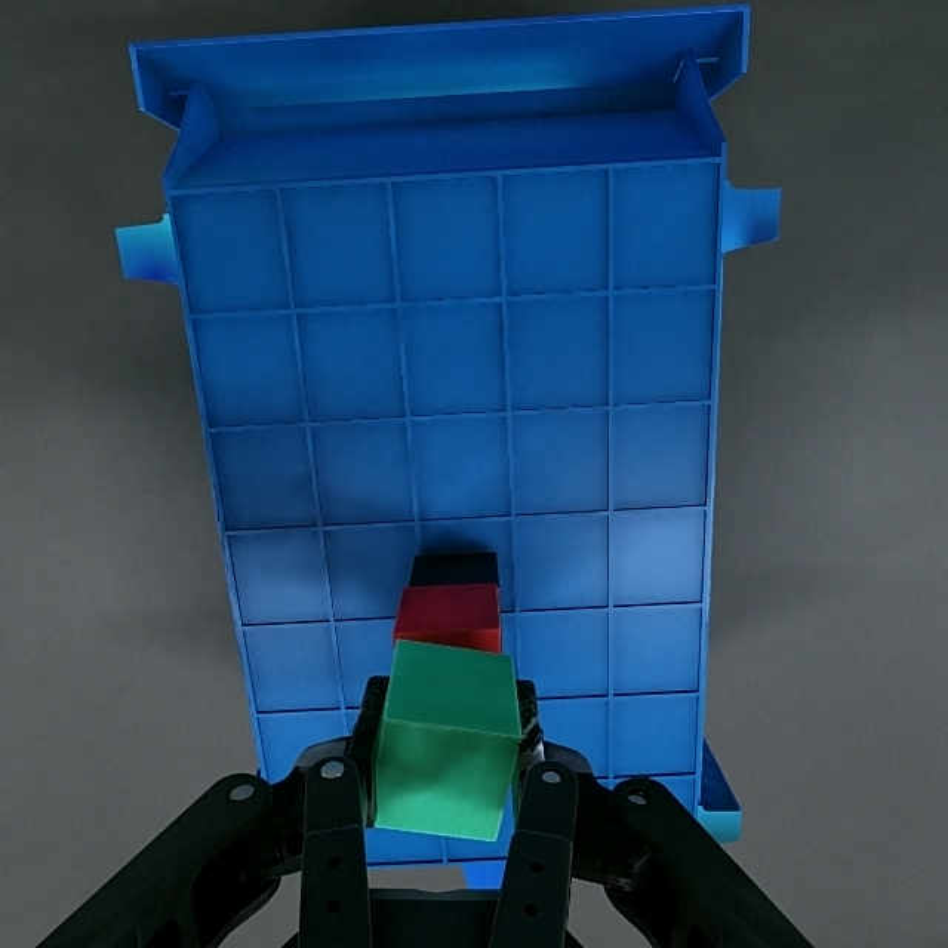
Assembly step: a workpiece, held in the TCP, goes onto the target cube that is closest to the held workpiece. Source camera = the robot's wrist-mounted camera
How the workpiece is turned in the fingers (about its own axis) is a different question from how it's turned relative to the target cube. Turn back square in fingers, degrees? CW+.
-9.8°

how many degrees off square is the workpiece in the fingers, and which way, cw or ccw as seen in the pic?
9.8° cw

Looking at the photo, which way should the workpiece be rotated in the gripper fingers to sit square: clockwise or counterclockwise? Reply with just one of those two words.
counterclockwise

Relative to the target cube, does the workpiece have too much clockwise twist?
Yes.

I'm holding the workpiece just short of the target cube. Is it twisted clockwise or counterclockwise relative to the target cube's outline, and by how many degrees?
Clockwise, 12.9 degrees.

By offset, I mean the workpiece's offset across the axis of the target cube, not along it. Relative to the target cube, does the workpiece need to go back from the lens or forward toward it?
Back from the lens, 4 mm.

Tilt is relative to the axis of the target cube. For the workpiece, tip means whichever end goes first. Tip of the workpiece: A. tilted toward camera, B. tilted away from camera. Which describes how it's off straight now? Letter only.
A

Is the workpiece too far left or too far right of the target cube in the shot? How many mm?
Left, 1 mm

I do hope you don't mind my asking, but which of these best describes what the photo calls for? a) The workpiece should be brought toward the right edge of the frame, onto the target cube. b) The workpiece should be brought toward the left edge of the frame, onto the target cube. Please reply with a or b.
a

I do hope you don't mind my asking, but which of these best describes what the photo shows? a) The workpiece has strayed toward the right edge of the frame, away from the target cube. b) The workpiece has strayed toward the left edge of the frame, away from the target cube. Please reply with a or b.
b
